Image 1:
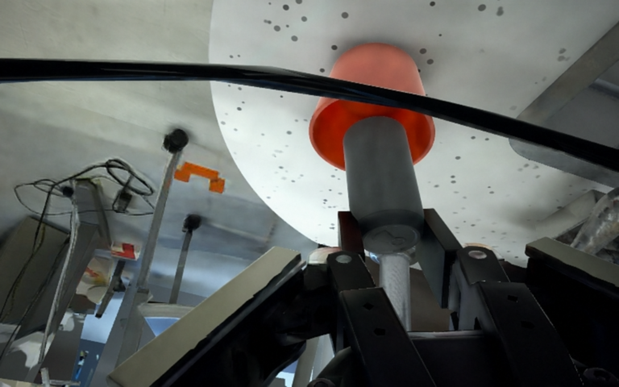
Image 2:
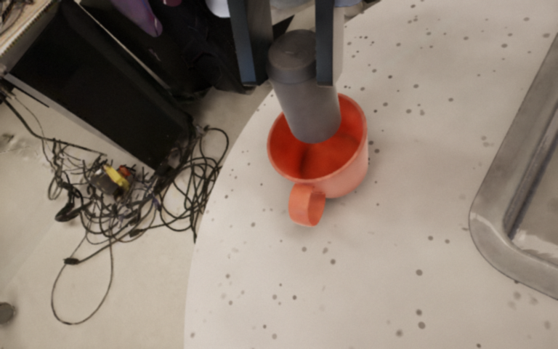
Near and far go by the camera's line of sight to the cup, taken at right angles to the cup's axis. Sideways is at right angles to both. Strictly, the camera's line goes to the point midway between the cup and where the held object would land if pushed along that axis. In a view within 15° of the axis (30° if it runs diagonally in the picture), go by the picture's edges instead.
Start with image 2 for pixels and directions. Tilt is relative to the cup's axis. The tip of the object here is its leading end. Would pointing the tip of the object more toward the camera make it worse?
No
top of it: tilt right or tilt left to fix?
left
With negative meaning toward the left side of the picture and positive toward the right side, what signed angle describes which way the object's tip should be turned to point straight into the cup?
+8°
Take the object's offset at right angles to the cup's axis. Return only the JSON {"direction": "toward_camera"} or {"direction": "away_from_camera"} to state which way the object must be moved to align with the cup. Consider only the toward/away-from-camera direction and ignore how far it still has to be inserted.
{"direction": "toward_camera"}
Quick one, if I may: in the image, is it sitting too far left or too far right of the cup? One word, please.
right
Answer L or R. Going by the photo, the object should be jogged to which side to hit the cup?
L
